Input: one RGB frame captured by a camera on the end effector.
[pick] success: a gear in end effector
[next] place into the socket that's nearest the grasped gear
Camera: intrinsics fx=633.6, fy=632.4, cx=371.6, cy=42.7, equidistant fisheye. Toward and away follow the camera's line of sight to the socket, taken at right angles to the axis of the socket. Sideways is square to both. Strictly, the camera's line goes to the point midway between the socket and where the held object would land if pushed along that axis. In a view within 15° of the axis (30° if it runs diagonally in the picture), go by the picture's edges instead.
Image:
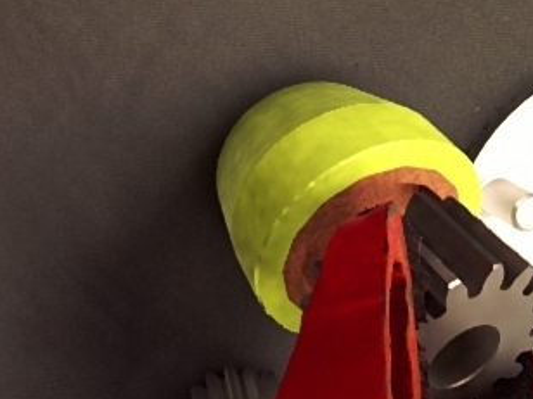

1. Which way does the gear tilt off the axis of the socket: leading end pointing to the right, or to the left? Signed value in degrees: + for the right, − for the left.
-2

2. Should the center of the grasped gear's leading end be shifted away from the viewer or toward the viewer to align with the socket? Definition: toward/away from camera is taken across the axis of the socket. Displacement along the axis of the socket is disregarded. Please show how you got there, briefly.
Leading end at (395, 278), socket at (377, 249)
Gap along the axis ≈ 28.1 mm
Pushed straight in, it lands at (336, 200)
Its miss has a component of 63.6 px toward the viewer
Scale that way ≈ 2.59 px/mm
Offset = 63.6 / 2.59 = 24.6 mm
So: Away

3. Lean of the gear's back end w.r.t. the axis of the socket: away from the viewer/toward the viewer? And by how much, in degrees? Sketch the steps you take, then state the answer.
Leading end at (395, 278)
20 mm back along its center line: (448, 340)
If it were straight, that would be at (448, 346)
The difference has a component of 4.1 px toward the viewer
At about 2.39 px/mm, that's 4.1 / 2.39 = 1.7 mm
Its back end leans asin(1.7 / 20) = 5° that way, so its leading end points away from the viewer
So: Toward, 5 degrees

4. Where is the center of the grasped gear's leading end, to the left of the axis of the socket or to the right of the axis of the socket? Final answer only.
Left

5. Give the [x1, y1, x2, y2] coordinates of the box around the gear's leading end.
[299, 191, 478, 352]

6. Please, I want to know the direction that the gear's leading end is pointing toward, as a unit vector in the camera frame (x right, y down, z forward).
[-0.47, -0.32, 0.83]
